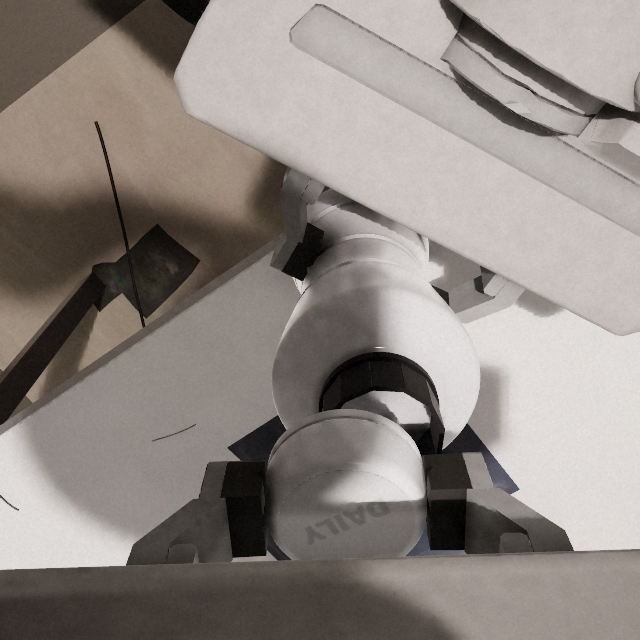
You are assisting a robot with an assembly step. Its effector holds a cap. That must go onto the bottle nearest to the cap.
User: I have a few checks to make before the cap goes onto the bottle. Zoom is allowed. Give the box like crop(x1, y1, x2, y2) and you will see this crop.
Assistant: crop(140, 260, 520, 640)
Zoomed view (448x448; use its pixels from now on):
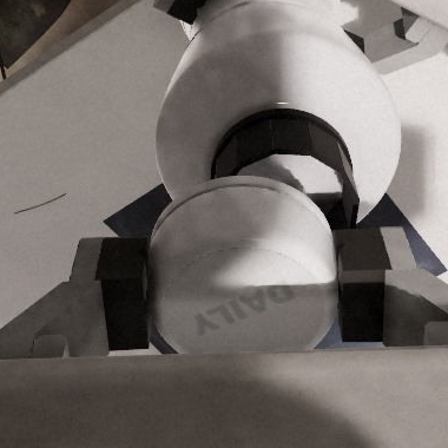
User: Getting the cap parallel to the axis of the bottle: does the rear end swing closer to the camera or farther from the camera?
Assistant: closer
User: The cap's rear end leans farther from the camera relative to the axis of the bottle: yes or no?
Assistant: yes
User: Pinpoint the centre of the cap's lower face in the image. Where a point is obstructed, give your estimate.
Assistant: (241, 249)
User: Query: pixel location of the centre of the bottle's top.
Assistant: (286, 212)
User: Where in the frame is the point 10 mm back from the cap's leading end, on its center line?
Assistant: (242, 280)
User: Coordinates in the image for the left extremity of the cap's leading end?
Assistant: (150, 255)
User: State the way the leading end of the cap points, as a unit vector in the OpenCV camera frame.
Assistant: [0.01, -0.47, 0.88]
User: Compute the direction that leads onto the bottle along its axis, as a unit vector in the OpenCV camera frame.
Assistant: [0.01, -0.41, 0.91]
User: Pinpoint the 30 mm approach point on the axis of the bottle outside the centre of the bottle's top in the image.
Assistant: (296, 294)
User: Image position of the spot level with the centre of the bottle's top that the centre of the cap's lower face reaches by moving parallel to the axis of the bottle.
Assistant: (240, 212)
